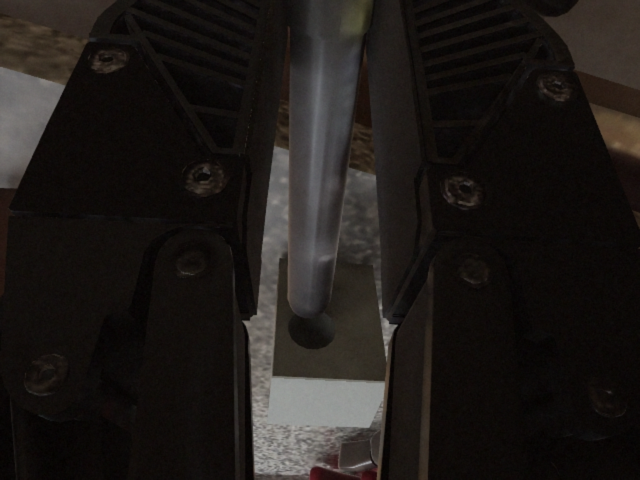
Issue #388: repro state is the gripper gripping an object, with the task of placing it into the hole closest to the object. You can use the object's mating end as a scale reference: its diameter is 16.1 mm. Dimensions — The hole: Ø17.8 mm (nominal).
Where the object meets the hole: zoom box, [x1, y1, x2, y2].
[170, 150, 410, 390]
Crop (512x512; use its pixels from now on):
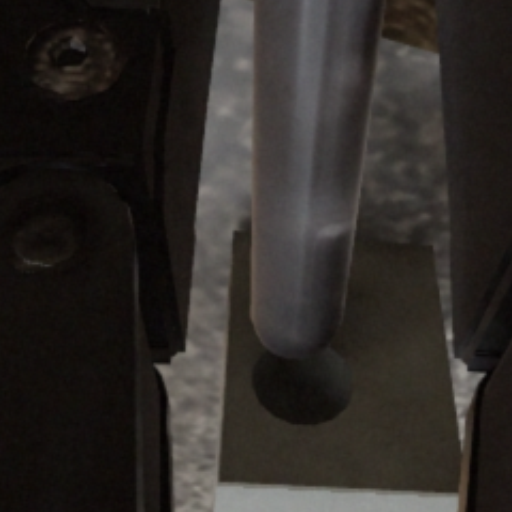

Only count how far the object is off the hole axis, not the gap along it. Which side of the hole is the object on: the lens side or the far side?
the far side

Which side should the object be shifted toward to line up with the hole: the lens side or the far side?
the lens side

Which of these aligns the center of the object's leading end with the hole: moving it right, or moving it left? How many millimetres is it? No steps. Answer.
2.9 mm right

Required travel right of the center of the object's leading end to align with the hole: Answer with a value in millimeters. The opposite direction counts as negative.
2.9

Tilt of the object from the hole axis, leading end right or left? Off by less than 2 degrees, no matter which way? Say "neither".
right

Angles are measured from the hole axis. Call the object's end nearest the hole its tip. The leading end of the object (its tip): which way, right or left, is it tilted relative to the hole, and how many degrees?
Right, 4°

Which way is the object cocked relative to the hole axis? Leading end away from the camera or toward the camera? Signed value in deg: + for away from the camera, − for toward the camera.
1

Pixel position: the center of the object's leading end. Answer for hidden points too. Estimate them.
[296, 326]

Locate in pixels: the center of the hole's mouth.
[303, 380]

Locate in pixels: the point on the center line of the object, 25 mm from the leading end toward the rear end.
[303, 228]

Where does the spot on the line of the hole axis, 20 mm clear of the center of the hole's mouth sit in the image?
[317, 307]

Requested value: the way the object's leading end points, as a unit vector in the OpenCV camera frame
[-0.06, 0.71, 0.70]

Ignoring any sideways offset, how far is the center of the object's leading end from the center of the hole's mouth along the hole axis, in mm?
6.5 mm

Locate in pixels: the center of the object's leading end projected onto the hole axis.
[307, 358]

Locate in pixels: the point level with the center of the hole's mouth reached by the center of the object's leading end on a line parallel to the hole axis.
[292, 349]
